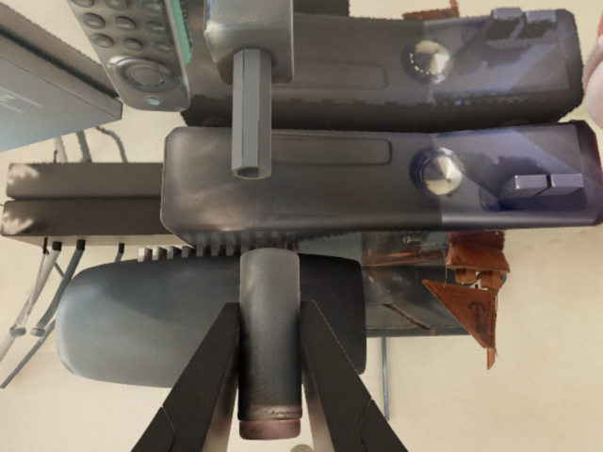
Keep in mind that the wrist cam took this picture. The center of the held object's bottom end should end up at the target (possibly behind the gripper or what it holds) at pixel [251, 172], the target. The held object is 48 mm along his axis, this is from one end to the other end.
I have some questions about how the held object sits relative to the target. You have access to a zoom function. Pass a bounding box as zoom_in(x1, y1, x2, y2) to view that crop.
zoom_in(120, 132, 440, 452)
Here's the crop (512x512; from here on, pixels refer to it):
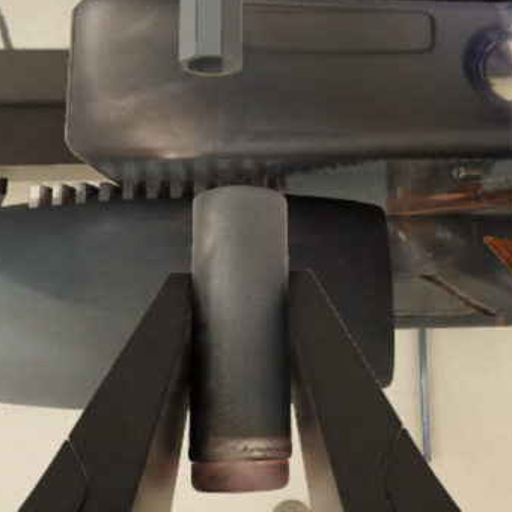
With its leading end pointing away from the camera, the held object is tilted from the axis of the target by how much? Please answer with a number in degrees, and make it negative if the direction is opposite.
13
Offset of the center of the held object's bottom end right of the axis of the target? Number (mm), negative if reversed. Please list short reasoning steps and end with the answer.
Leading end at (240, 202), target at (211, 65)
Gap along the axis ≈ 27.4 mm
Pushed straight on, it lands at (240, 61)
Its miss has a component of 28.7 px right
Scale that way ≈ 5.16 px/mm
Offset = 28.7 / 5.16 = 5.6 mm
Final answer: 5.6
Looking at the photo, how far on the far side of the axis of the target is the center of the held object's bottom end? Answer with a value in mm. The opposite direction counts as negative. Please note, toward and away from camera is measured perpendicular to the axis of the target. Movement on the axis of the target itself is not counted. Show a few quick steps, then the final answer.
Leading end at (240, 202), target at (211, 65)
Gap along the axis ≈ 27.4 mm
Pushed straight on, it lands at (240, 61)
Its miss has a component of 4.8 px toward the camera
Scale that way ≈ 1.73 px/mm
Offset = 4.8 / 1.73 = 2.8 mm
Final answer: -2.8
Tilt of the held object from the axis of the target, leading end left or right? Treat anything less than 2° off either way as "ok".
ok
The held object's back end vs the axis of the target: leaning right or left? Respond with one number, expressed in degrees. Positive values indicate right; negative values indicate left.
0
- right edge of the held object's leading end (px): (286, 202)
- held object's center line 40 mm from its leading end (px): (240, 438)
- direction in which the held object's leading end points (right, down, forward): [-0.03, -0.91, 0.42]
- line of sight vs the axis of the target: 71°
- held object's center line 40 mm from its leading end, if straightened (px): (240, 434)
